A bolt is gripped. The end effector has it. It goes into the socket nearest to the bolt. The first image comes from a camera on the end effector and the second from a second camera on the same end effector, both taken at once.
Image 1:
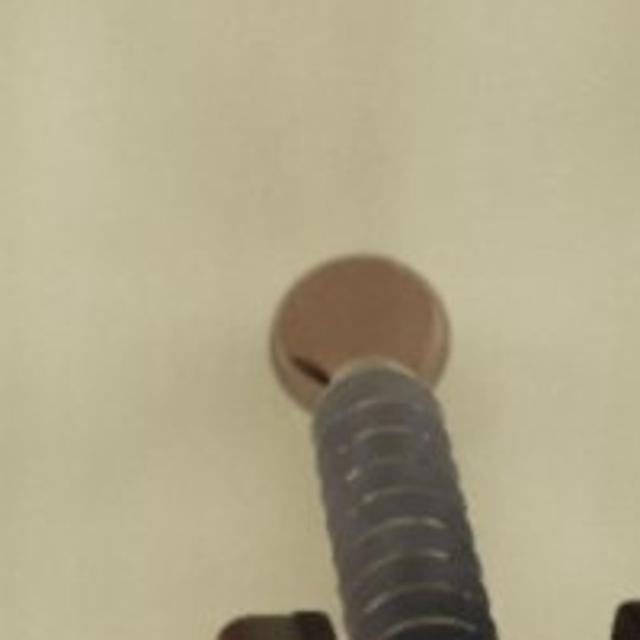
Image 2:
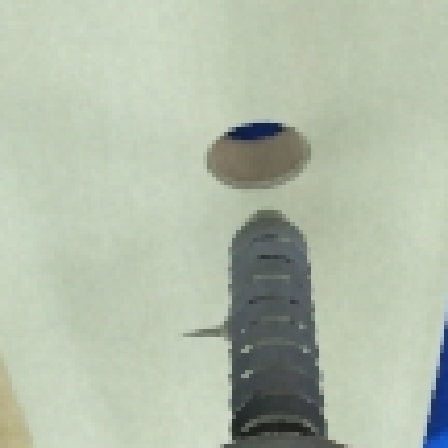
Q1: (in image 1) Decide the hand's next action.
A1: Swing the bolt's tail end 17 degrees towards the camera, pivoting on its leading end. Then slide it straight in.
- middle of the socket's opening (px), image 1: (359, 341)
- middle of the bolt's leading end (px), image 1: (369, 389)
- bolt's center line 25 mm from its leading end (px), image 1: (415, 610)
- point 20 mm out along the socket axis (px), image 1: (378, 422)
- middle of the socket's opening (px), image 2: (258, 157)
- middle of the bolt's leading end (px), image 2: (267, 227)
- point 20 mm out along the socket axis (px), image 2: (275, 290)
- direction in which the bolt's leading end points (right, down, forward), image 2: [0.02, -0.51, 0.86]
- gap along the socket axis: 11.3 mm
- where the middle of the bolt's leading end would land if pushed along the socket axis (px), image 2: (258, 156)
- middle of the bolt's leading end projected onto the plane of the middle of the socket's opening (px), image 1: (359, 345)
